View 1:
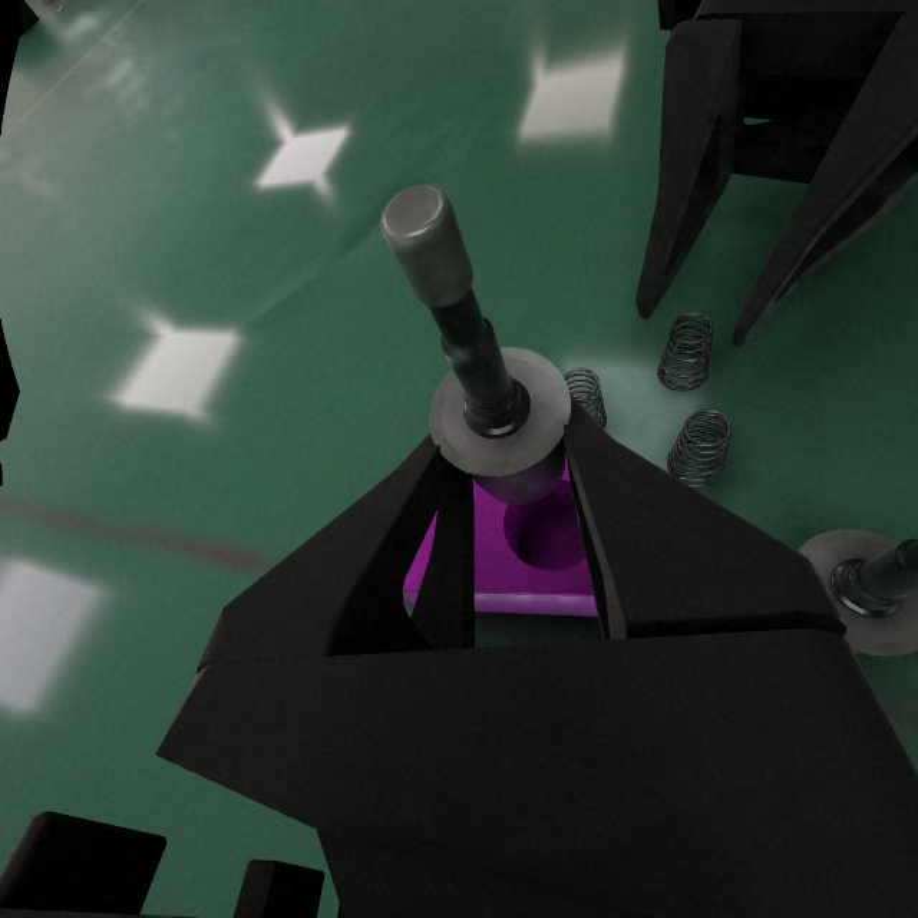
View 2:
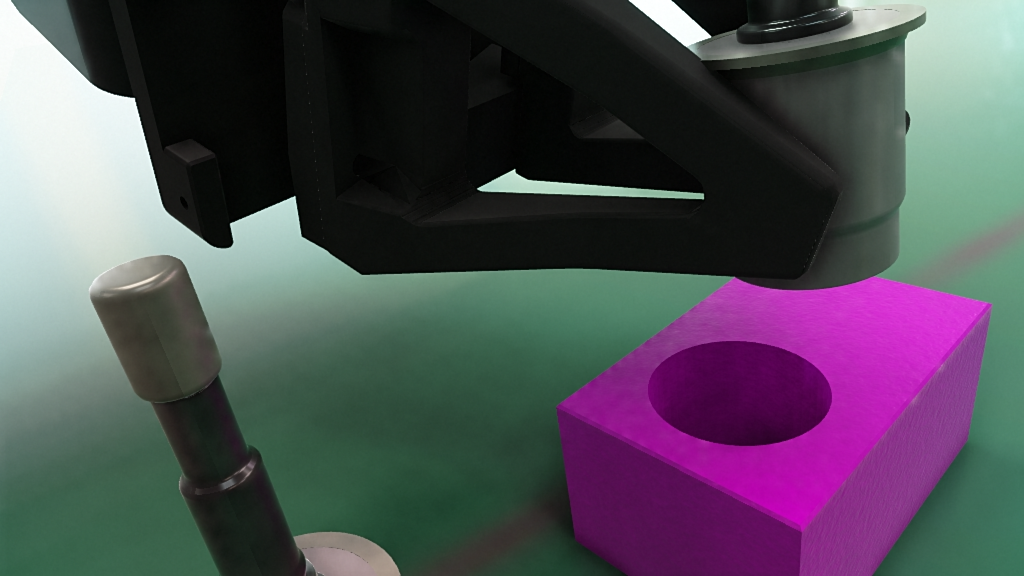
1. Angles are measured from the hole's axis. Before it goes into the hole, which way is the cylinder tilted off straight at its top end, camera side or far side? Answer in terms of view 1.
Camera side
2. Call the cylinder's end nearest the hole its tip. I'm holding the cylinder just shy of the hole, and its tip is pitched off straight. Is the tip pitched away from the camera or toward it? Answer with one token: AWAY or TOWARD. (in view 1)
AWAY
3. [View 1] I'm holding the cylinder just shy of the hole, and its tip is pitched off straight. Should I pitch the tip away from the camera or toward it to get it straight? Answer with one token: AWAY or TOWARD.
TOWARD
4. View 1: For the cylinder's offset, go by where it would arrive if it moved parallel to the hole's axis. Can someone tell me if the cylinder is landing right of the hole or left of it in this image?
It's landing left of it.
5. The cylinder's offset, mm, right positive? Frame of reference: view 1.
-3.1 mm
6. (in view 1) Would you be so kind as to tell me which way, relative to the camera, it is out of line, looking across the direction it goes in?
Away from the camera
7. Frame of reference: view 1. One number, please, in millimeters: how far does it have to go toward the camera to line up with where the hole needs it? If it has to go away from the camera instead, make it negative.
+9.8 mm
